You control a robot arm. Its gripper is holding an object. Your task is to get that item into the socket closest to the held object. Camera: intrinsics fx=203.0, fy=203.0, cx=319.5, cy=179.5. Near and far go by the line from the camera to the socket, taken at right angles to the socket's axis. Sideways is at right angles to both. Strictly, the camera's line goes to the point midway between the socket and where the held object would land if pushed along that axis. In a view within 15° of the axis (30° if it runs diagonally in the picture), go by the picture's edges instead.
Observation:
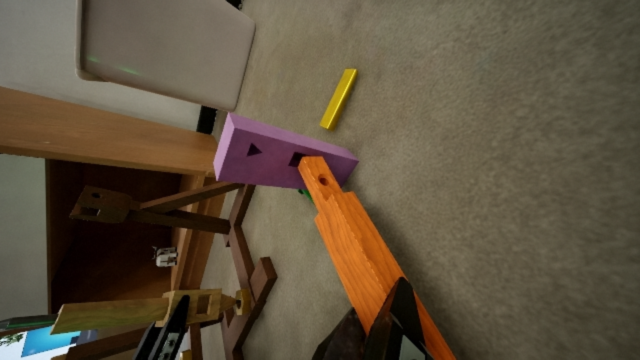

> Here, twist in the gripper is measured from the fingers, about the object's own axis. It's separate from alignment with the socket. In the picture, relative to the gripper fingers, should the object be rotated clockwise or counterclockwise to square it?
It should be rotated clockwise.

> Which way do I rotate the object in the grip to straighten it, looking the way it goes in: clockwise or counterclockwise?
clockwise

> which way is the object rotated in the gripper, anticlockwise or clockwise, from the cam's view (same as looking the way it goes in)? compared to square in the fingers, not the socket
anticlockwise

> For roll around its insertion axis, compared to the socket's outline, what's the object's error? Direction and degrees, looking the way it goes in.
Counterclockwise 12°

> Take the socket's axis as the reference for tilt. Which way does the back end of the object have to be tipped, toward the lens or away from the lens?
Toward the lens

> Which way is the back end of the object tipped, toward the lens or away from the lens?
Away from the lens

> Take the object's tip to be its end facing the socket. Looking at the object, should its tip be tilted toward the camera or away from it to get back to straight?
away

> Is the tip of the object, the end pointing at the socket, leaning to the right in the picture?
Yes

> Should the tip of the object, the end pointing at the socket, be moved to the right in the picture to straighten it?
No

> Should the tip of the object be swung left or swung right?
It should be swung left.

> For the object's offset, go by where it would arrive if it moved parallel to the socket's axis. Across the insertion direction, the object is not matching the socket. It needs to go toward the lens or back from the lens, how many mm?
Toward the lens, 3.0 mm.

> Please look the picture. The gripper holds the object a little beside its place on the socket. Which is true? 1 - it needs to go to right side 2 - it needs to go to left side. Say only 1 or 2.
2
